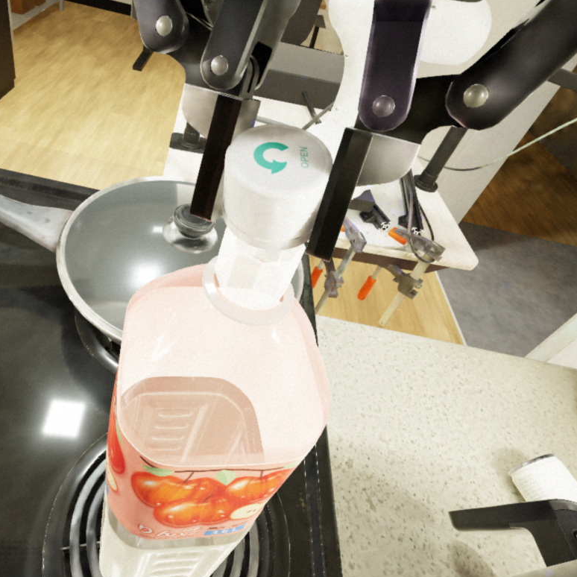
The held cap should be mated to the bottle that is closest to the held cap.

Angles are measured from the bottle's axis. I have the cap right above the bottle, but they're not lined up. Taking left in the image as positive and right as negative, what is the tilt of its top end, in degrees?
8°
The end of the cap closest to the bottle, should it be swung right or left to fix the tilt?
It should be swung left.
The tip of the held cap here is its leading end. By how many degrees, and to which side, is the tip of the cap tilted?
8° to the right
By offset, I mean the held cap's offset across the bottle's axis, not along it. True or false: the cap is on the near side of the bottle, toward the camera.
False
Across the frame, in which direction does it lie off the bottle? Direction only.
left
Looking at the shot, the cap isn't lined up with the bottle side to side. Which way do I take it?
Right
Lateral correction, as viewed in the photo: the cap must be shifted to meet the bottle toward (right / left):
Right
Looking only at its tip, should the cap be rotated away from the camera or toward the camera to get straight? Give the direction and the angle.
Toward the camera, 13°
